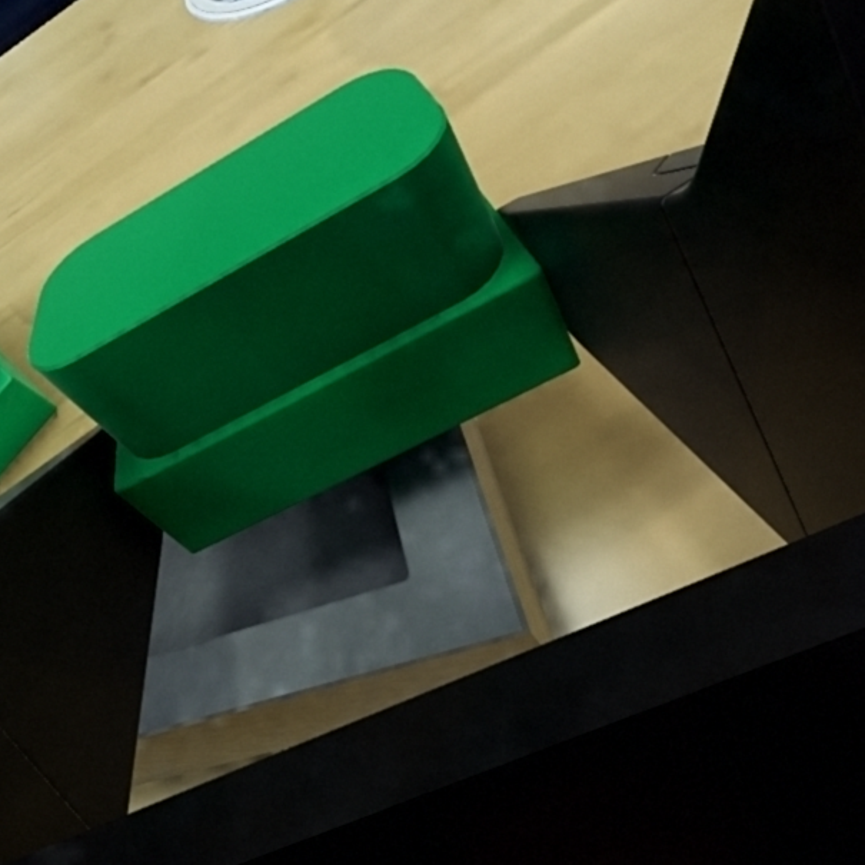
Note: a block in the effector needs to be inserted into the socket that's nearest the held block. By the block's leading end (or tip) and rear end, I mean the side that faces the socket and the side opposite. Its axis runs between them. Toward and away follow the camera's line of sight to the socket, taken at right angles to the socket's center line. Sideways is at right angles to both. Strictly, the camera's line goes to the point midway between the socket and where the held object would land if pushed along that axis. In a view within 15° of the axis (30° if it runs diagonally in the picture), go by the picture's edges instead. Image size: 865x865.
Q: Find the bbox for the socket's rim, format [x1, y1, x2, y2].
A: [46, 392, 410, 688]
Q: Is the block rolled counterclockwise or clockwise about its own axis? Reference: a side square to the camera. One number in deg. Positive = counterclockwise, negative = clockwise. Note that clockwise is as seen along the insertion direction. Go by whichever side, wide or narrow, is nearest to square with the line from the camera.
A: -14
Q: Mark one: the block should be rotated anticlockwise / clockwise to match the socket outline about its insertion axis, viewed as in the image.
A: clockwise
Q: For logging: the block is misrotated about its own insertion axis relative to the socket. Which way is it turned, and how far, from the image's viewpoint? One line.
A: counterclockwise 6 degrees
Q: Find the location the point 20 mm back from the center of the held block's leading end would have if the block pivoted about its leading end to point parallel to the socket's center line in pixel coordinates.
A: (299, 324)
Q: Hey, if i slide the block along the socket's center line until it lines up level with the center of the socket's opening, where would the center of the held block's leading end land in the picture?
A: (370, 414)
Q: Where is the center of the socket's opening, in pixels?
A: (209, 536)
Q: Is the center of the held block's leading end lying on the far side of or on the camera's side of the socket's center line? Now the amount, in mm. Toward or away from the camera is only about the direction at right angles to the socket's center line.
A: 9 mm to the camera's side
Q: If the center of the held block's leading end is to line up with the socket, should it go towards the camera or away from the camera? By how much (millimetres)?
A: 9 mm away
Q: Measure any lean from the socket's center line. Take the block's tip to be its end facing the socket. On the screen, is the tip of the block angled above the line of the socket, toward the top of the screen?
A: No
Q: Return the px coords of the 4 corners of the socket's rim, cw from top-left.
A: (61, 505), (364, 392), (410, 579), (46, 688)
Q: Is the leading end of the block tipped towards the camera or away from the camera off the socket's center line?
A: towards
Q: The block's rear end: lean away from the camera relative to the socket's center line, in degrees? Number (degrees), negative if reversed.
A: 10
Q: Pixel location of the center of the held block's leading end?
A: (351, 390)
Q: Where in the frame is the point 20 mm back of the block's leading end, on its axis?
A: (290, 309)
